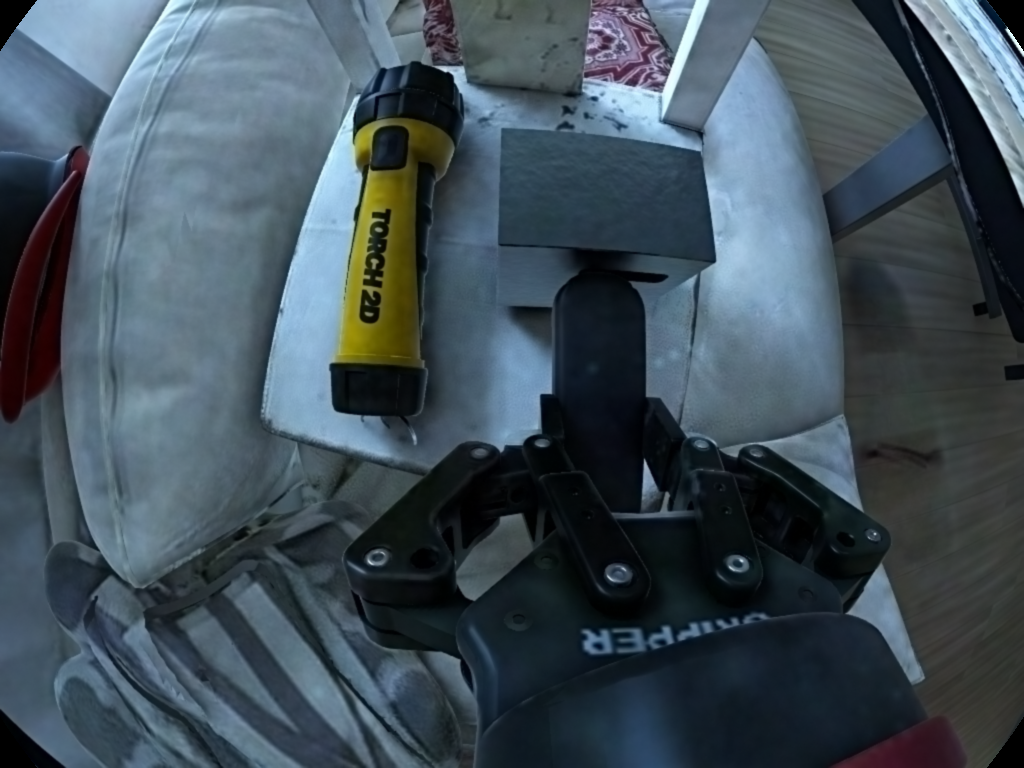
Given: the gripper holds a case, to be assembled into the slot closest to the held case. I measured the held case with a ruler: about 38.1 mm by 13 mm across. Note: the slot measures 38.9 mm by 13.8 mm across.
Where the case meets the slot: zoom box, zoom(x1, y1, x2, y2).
zoom(430, 150, 780, 500)
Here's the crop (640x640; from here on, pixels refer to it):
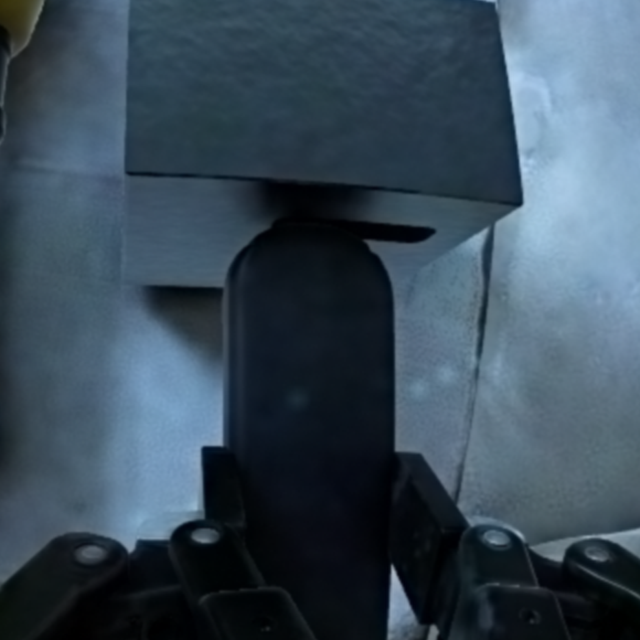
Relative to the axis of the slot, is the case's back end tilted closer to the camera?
No
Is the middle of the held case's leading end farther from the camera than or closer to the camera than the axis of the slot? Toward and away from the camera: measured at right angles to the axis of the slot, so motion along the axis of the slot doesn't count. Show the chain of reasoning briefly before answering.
Leading end at (306, 226), slot at (353, 230)
Gap along the axis ≈ 0.7 mm
Pushed straight in, it lands at (306, 223)
Its miss has a component of 7.2 px closer to the camera
Scale that way ≈ 1.29 px/mm
Offset = 7.2 / 1.29 = 5.6 mm
Answer: Closer
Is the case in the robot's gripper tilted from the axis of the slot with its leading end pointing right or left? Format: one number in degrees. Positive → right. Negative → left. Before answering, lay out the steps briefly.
Leading end at (306, 226)
50 mm back along its center line: (309, 450)
If it were straight, that would be at (308, 450)
The difference has a component of 0.1 px left
At about 4.55 px/mm, that's 0.1 / 4.55 = 0.0 mm
Its back end leans asin(0.0 / 50) = 0° that way
Answer: 0
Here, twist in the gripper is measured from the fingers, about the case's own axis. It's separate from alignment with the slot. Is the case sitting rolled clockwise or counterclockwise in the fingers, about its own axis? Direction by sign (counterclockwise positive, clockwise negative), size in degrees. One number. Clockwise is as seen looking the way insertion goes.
-6
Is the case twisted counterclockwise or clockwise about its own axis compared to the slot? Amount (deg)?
Clockwise, 3 degrees
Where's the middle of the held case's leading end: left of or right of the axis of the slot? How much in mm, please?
Left, 10.7 mm
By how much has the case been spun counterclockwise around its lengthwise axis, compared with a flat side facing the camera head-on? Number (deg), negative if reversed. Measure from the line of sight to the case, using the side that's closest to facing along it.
-17
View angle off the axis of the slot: 73 degrees
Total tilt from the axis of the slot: 3 degrees
